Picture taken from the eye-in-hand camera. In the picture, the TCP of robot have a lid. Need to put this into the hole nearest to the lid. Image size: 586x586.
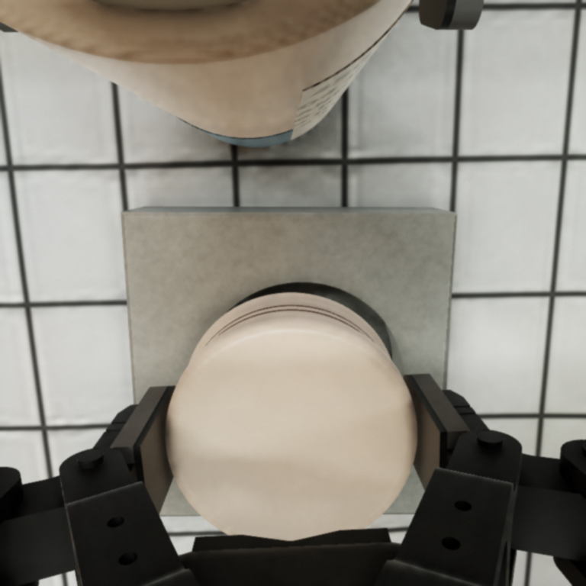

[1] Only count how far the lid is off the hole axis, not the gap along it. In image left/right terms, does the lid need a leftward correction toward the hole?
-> No
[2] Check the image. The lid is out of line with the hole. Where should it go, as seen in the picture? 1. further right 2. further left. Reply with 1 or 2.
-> 1
